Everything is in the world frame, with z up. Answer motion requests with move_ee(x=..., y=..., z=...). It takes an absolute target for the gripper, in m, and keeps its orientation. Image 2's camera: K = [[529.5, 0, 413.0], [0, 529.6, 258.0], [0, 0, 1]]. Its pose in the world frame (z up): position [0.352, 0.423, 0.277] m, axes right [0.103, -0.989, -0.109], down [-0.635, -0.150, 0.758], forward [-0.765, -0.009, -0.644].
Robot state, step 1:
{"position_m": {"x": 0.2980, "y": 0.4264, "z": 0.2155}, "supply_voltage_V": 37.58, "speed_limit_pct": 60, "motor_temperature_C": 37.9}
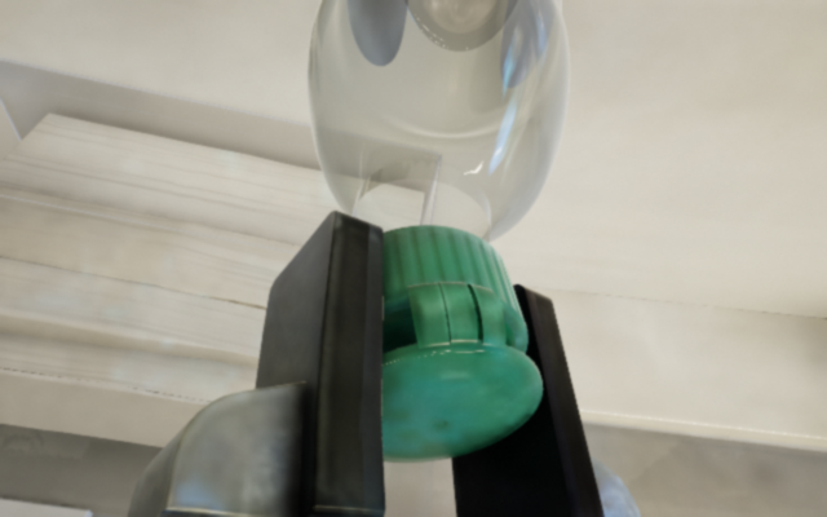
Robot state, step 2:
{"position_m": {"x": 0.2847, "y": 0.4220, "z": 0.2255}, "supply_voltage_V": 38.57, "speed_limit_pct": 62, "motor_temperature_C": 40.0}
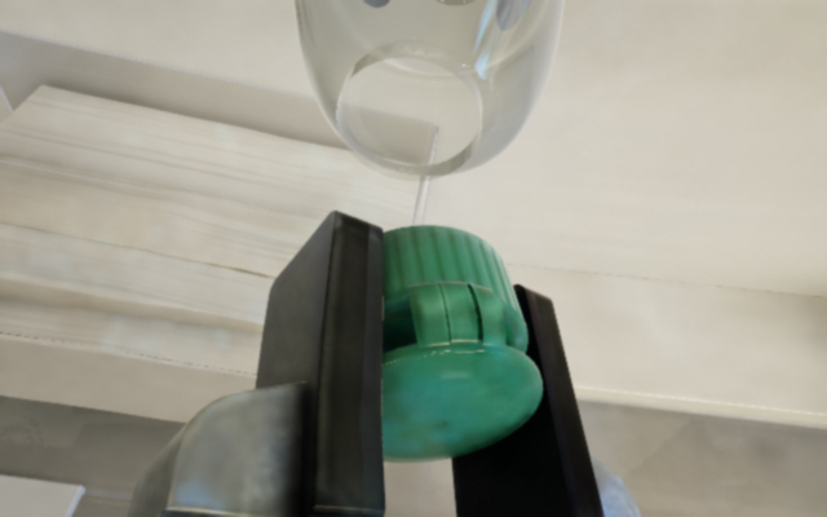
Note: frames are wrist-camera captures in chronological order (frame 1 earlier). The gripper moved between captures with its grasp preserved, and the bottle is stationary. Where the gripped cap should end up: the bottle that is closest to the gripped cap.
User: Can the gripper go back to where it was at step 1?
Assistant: move_ee(x=0.2980, y=0.4264, z=0.2155)
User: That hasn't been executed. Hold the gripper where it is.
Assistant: move_ee(x=0.2847, y=0.4220, z=0.2255)
